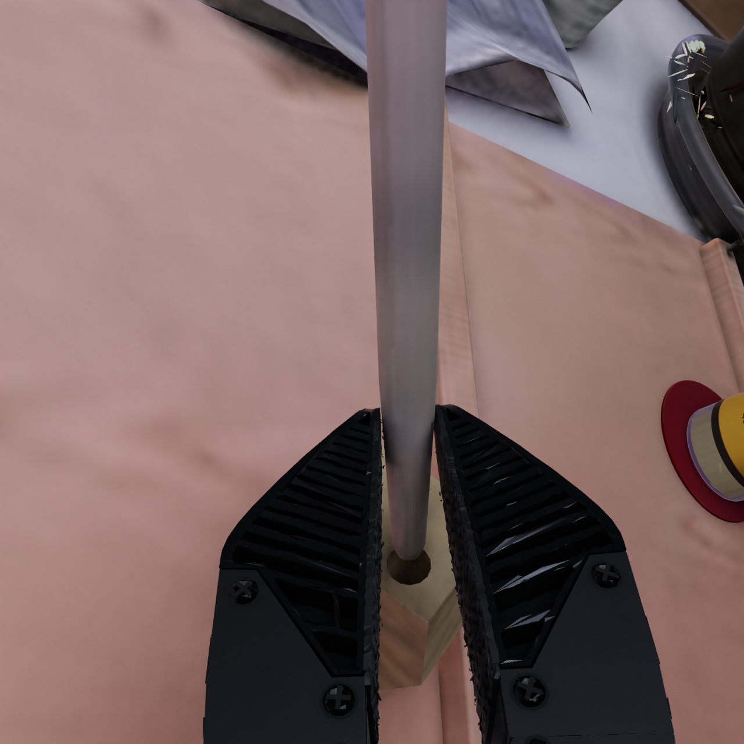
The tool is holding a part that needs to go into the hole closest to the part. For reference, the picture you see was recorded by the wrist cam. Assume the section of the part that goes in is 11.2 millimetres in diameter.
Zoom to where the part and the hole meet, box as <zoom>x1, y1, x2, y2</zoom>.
<zoom>350, 460, 520, 630</zoom>
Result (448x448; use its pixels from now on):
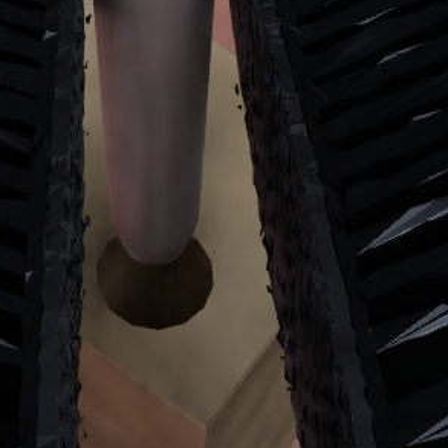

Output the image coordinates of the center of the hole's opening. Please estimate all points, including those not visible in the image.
[154, 274]

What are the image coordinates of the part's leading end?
[154, 239]

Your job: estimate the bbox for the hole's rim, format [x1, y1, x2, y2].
[96, 223, 213, 328]

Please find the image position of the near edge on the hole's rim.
[151, 329]

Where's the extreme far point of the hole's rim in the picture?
[158, 222]

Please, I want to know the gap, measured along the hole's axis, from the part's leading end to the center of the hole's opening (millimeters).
7

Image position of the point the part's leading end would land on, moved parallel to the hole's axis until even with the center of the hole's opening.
[152, 273]

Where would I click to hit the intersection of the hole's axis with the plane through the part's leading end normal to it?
[157, 241]

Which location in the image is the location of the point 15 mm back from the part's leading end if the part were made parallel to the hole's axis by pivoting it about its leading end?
[159, 159]

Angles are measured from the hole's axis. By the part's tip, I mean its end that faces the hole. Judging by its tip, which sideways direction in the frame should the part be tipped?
Left

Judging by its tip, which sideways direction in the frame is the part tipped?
Right

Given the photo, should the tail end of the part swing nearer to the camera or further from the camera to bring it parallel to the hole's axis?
nearer
